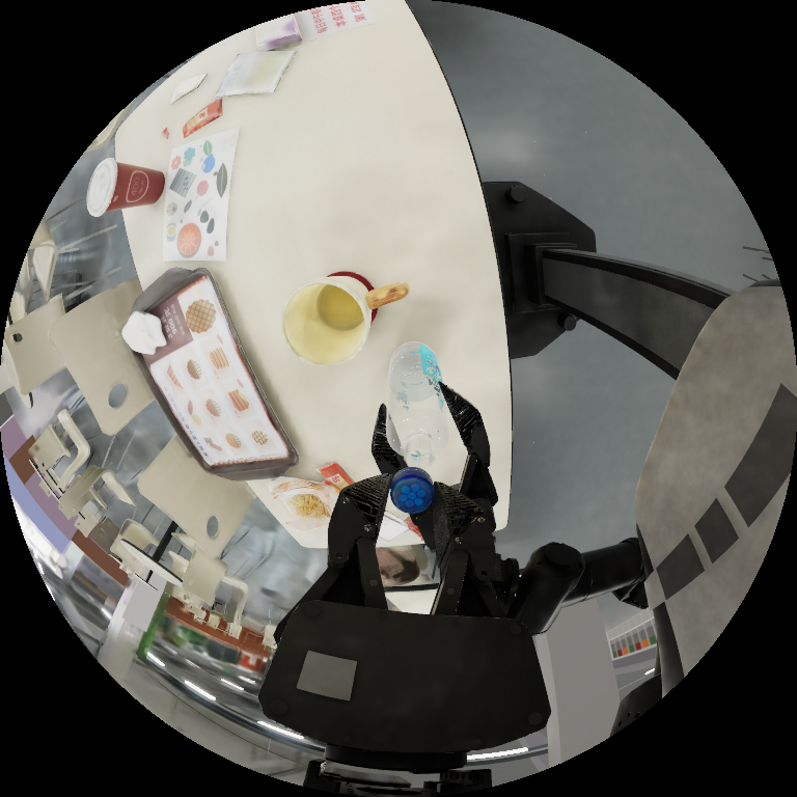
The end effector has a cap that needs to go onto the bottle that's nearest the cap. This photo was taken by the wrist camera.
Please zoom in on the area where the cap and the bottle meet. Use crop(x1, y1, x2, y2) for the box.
crop(360, 430, 470, 540)
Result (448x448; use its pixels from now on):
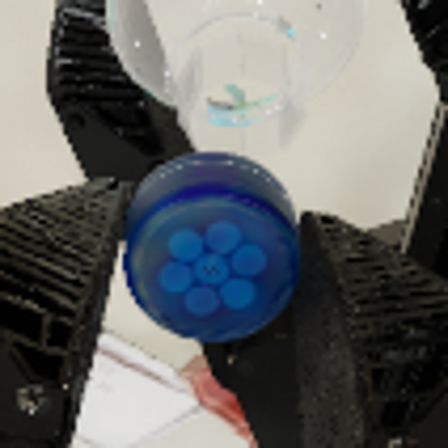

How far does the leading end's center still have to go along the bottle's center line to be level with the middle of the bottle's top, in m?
0.029 m

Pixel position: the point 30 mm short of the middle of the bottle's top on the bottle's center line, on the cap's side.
[248, 232]

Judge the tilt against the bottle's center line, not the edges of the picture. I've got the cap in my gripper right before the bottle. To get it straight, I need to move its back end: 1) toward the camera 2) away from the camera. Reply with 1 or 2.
2

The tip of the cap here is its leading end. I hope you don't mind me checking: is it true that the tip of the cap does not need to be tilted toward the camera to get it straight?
No

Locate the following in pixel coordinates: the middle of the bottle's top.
[242, 120]

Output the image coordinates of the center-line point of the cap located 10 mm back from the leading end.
[211, 253]

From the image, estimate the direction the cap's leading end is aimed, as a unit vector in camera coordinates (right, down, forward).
[0.04, -0.11, 0.99]

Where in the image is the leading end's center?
[211, 229]

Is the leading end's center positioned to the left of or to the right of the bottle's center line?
left

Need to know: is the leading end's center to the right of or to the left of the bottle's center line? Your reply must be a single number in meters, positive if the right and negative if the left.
-0.007

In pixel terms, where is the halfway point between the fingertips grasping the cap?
[213, 212]

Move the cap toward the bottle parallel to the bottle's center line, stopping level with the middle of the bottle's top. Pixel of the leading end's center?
[209, 120]
